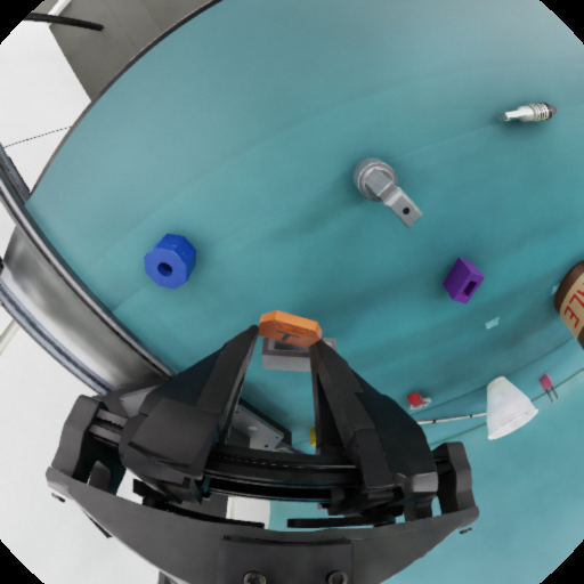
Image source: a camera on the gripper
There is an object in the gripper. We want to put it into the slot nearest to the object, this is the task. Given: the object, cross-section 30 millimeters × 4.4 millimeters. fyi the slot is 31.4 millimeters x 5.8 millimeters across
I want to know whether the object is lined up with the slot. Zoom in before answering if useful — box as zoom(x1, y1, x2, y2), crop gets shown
zoom(190, 230, 360, 400)
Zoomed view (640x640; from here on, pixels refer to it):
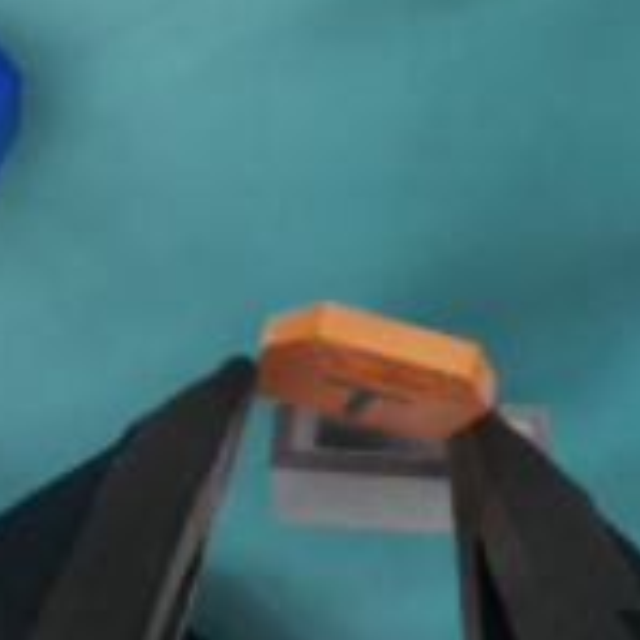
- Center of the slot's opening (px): [412, 436]
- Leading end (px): [347, 406]
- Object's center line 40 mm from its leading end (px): [387, 355]
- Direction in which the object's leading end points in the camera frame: [-0.15, 0.32, 0.93]
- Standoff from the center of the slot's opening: 5 mm
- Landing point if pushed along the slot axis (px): [346, 414]
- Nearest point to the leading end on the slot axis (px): [415, 428]
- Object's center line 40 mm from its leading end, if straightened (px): [361, 309]

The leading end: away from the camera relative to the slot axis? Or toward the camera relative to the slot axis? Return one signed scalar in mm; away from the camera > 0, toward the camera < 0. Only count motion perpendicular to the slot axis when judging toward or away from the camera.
+1

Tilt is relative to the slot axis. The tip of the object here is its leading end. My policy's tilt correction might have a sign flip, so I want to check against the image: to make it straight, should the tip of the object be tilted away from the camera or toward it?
The tip should be tilted toward the camera.

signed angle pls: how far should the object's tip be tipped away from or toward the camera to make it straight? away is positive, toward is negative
-7°

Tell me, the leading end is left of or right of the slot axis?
Left

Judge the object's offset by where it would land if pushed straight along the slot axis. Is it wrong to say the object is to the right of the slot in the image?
Yes

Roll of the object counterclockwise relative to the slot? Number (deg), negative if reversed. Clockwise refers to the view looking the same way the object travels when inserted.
-11

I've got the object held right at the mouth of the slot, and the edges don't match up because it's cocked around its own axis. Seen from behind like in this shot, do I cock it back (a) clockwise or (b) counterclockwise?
b

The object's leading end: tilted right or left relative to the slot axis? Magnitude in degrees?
Left, 6°

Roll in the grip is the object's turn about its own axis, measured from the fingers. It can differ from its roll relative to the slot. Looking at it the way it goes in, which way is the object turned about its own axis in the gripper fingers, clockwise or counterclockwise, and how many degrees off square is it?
7° clockwise
